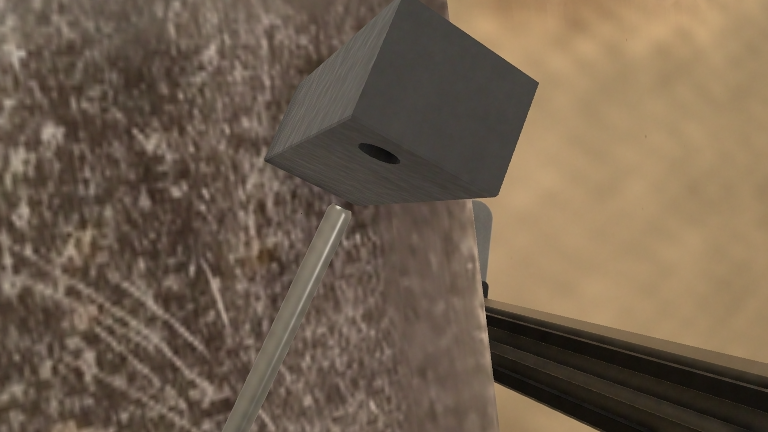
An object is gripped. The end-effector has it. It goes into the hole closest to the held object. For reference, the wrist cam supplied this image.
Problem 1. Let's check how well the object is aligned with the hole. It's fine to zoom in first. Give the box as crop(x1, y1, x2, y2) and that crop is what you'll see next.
crop(230, 0, 540, 310)
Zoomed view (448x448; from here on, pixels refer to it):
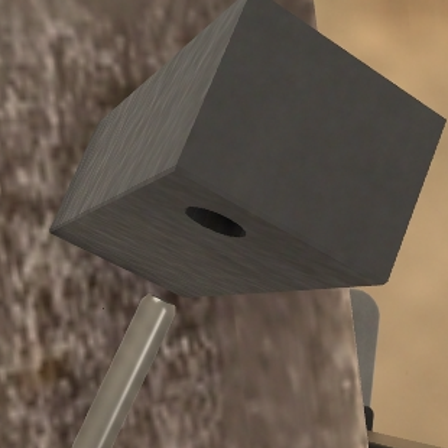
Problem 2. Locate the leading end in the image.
[162, 299]
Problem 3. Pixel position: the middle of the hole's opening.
[215, 222]
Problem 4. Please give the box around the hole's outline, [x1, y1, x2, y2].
[184, 206, 245, 237]
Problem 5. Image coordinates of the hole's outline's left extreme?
[184, 209]
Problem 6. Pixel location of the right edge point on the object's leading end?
[178, 307]
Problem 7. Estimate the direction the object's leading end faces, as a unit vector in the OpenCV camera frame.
[0.43, -0.90, -0.05]
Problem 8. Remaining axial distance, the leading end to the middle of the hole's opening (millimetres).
11 mm
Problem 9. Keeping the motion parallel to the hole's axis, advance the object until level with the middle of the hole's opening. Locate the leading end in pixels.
[195, 220]
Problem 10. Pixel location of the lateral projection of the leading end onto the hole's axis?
[181, 303]
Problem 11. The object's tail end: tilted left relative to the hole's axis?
Yes
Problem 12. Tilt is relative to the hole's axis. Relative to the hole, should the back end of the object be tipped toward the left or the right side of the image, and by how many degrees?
Toward the right side, 3 degrees
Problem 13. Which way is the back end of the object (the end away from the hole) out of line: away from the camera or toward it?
Away from the camera
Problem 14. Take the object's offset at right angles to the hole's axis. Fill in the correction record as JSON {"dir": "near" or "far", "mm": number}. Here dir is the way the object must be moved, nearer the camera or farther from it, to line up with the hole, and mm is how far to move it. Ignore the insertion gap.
{"dir": "near", "mm": 3}
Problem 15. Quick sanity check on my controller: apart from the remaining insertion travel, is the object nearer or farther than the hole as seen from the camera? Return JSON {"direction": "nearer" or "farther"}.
{"direction": "farther"}
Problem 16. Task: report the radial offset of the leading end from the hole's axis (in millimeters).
4 mm
